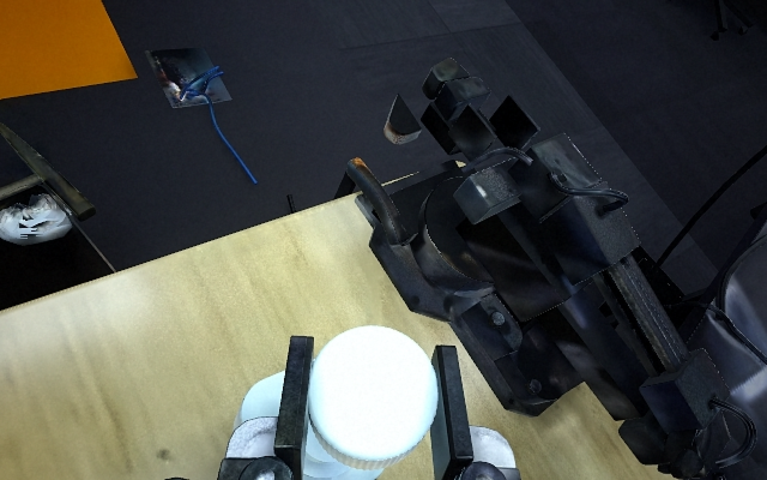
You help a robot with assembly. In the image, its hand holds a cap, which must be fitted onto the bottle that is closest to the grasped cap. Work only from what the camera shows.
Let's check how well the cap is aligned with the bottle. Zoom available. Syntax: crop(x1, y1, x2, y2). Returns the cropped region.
crop(290, 270, 500, 480)
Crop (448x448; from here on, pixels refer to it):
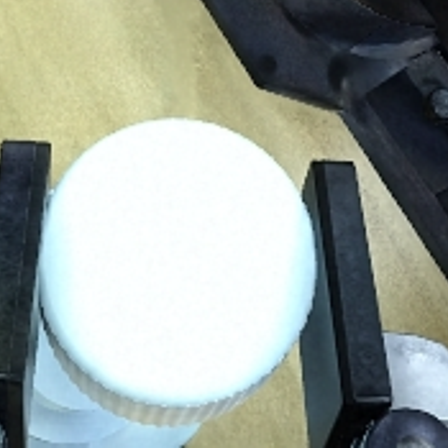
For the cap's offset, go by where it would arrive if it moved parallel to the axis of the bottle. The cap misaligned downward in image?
No
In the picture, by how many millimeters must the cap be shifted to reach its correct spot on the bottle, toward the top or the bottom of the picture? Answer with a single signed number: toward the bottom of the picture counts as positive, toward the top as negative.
+3 mm
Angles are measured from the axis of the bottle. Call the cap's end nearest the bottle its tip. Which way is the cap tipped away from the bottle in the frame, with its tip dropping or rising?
dropping
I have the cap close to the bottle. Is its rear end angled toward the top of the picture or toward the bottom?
Top
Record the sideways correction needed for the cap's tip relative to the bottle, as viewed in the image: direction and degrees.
Left, 14°
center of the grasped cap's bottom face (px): (169, 284)
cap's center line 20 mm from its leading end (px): (177, 250)
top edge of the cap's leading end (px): (171, 159)
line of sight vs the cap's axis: 13 degrees
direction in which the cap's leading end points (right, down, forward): [-0.08, 0.53, 0.84]
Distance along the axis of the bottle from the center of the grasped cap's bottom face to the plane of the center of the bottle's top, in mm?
Can't tell exactly when looking along the axis: about 18 to 38 mm. A look from the side would settle it.
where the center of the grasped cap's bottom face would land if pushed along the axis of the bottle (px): (115, 310)
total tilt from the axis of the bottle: 15 degrees
